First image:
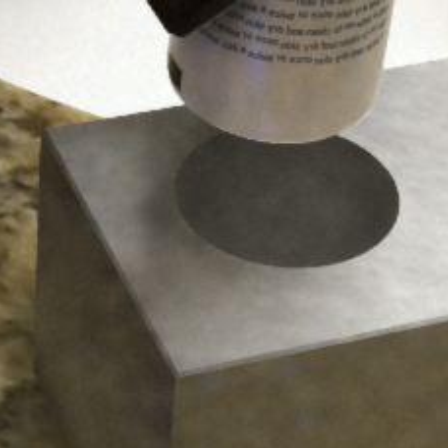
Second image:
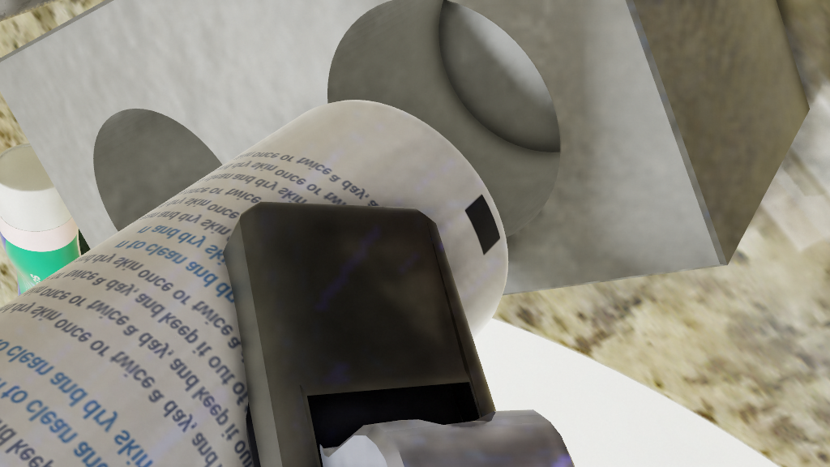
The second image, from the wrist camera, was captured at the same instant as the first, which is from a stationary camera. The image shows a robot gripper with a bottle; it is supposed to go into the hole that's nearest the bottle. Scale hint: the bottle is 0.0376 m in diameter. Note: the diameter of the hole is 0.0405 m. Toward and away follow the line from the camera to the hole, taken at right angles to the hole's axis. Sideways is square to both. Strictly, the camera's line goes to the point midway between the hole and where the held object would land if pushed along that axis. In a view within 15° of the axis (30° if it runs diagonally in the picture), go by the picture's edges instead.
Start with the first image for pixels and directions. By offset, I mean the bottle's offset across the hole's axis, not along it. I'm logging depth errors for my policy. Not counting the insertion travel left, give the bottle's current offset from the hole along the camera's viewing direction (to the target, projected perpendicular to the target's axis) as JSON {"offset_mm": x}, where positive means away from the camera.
{"offset_mm": 4.3}

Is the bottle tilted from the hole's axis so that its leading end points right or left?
Left

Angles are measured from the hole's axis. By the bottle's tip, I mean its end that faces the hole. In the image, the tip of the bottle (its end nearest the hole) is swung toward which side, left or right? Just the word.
left

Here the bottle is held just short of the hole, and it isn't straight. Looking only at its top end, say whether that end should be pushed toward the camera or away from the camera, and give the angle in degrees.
Toward the camera, 2°

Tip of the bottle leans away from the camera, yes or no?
No
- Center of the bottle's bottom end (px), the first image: (271, 88)
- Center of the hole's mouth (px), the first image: (287, 194)
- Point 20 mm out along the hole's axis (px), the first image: (296, 105)
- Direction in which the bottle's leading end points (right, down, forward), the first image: [-0.16, 0.75, 0.64]
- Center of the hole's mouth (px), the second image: (436, 128)
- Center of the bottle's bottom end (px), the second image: (397, 218)
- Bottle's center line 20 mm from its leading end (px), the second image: (307, 295)
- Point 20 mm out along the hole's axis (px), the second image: (366, 183)
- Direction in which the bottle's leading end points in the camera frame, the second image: [0.54, -0.48, 0.69]
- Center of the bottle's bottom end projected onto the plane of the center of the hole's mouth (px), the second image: (464, 159)
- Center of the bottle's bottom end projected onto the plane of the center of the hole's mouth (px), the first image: (262, 176)
